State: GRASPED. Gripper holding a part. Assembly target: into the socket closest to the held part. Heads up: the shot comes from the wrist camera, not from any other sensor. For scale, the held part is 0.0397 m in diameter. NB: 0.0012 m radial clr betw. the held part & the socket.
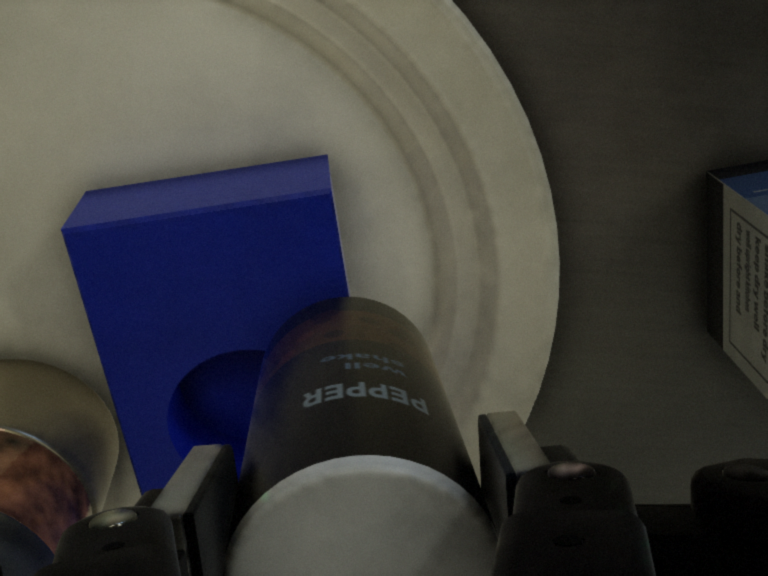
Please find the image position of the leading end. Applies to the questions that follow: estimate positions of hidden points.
(347, 379)
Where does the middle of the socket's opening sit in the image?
(250, 421)
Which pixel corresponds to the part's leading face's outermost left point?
(260, 379)
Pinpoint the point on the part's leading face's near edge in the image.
(349, 295)
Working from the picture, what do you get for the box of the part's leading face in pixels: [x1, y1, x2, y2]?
[260, 295, 434, 459]
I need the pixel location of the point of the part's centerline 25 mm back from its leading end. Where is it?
(351, 422)
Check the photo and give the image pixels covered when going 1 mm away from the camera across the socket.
3.3
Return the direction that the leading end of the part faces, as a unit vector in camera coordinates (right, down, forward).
[-0.07, -0.25, 0.97]
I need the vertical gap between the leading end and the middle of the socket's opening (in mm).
22.3
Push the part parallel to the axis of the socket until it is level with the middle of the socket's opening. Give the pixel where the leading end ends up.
(343, 334)
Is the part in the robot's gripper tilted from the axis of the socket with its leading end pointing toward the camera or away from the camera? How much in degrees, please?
10 degrees away
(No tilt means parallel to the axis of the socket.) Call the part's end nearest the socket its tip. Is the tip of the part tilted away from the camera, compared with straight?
Yes
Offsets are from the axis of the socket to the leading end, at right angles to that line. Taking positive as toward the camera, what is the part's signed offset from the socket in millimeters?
+25.2 mm
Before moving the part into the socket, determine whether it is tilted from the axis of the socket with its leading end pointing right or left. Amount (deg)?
2 degrees right
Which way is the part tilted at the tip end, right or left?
Right
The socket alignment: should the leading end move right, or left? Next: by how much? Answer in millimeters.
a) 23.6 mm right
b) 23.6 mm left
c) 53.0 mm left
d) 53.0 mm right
b
